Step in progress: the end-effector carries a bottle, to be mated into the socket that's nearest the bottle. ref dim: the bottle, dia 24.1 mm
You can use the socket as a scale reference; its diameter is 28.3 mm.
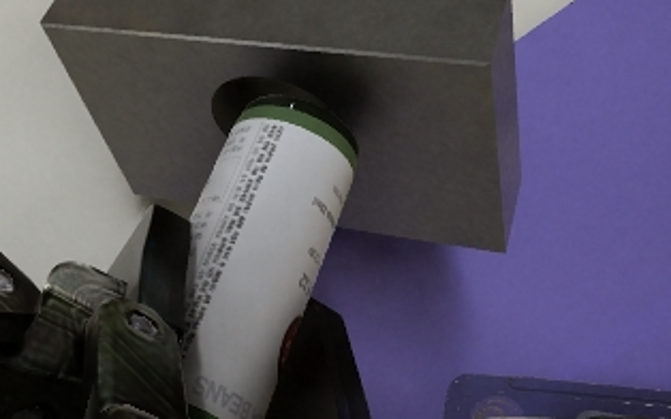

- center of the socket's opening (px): (277, 125)
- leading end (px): (303, 127)
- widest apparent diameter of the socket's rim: 143 px
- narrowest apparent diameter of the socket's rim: 81 px
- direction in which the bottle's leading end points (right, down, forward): [0.35, -0.79, 0.51]
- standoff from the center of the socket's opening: 4.3 mm
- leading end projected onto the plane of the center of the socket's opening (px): (310, 110)
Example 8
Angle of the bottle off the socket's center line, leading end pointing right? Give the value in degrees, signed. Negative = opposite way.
+1
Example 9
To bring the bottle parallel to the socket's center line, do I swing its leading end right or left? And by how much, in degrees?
1 degree left
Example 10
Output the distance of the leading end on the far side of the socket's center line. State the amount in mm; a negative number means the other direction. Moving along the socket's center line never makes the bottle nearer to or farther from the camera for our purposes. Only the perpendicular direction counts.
-8.8
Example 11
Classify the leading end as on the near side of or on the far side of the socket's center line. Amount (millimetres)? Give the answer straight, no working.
8.8 mm to the near side
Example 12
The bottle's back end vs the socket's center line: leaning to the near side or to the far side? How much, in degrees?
5 degrees to the far side
